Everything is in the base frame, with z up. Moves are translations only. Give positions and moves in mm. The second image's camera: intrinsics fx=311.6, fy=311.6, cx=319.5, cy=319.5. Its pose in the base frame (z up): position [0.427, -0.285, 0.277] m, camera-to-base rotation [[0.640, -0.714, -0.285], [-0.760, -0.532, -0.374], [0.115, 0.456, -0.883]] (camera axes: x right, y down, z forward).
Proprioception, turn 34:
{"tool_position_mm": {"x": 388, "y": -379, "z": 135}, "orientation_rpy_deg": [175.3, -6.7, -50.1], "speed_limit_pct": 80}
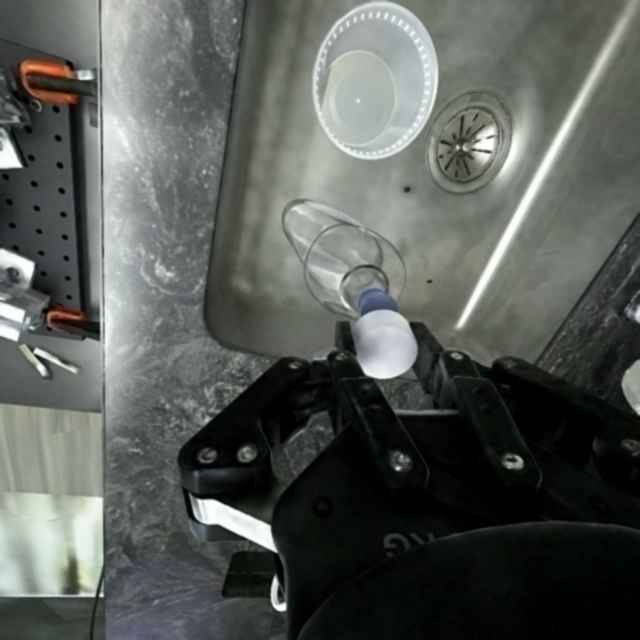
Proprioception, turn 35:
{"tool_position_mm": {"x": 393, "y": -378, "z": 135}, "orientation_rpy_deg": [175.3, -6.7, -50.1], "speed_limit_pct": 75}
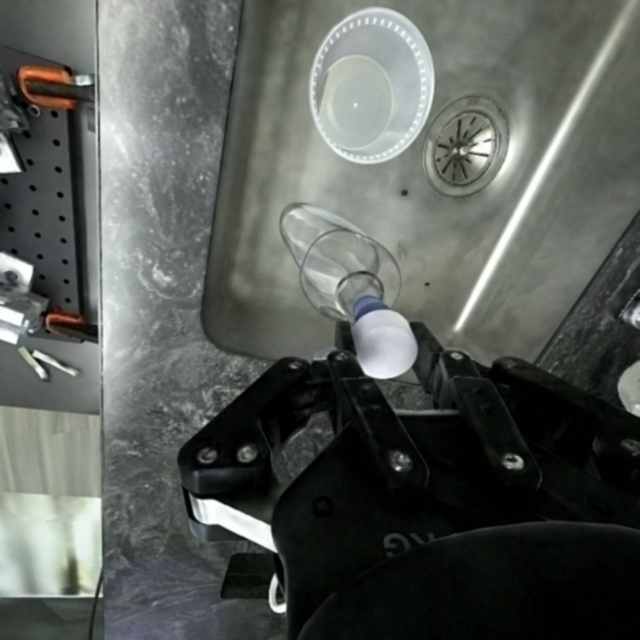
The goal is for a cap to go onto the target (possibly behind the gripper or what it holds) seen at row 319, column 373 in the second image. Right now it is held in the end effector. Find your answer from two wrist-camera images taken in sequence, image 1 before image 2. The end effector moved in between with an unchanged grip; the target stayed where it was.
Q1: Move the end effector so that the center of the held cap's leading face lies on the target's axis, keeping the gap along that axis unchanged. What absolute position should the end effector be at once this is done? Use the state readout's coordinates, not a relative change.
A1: {"x": 397, "y": -371, "z": 135}

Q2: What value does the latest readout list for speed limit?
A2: 75%
